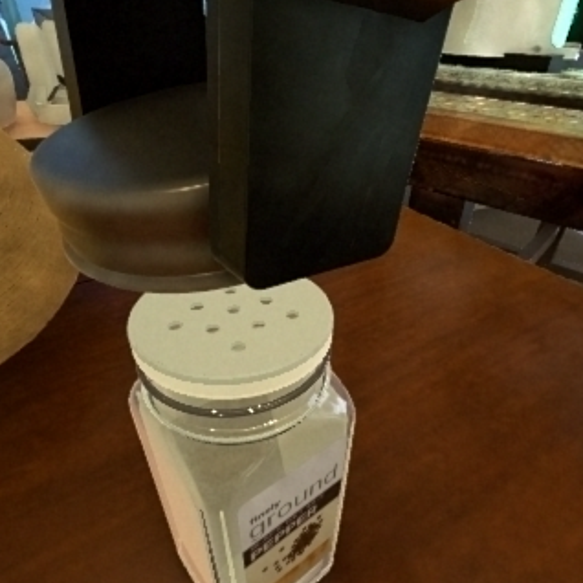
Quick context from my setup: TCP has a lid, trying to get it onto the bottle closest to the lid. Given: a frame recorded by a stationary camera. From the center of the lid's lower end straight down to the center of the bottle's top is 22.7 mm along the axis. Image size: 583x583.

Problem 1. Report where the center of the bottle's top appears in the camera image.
[233, 309]

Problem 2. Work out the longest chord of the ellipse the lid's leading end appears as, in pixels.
304 px

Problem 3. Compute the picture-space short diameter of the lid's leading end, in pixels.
139 px

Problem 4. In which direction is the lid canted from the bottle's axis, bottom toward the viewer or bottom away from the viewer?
Away

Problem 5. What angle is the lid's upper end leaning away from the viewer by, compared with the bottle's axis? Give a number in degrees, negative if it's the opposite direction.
-5.3

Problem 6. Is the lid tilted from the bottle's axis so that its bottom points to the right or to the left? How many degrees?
Right, 8.1°

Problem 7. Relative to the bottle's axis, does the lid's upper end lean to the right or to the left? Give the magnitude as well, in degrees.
Left, 8.1°

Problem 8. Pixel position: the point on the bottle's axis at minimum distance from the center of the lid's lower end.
[222, 193]

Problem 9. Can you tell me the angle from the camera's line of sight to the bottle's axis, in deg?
56.2°

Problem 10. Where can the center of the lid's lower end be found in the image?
[217, 204]

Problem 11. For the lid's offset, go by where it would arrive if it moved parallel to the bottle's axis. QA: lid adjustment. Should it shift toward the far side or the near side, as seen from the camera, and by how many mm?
Far side, 4.7 mm

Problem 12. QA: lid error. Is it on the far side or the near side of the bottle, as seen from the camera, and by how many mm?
Near side, 4.7 mm
